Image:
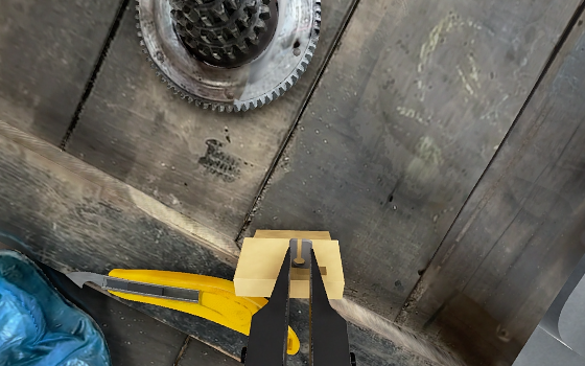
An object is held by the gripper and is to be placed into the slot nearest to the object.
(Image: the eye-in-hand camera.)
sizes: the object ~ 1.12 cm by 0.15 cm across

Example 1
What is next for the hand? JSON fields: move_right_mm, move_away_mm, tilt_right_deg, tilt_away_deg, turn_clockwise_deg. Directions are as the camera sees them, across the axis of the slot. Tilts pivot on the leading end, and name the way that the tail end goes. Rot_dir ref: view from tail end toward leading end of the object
{"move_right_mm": 5.6, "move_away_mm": -0.4, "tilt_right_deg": 1, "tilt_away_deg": 0, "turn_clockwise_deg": -4}
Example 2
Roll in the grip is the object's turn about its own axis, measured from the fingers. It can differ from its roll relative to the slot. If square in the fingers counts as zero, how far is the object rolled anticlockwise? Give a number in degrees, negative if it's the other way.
-3.0
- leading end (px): (300, 267)
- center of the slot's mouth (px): (311, 270)
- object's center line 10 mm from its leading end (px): (300, 253)
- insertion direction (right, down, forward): [-0.02, 0.88, 0.48]
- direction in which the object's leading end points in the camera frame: [0.00, 0.88, 0.48]
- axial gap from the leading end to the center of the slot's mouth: 1.2 mm
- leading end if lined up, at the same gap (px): (311, 268)
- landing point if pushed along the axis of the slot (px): (300, 268)
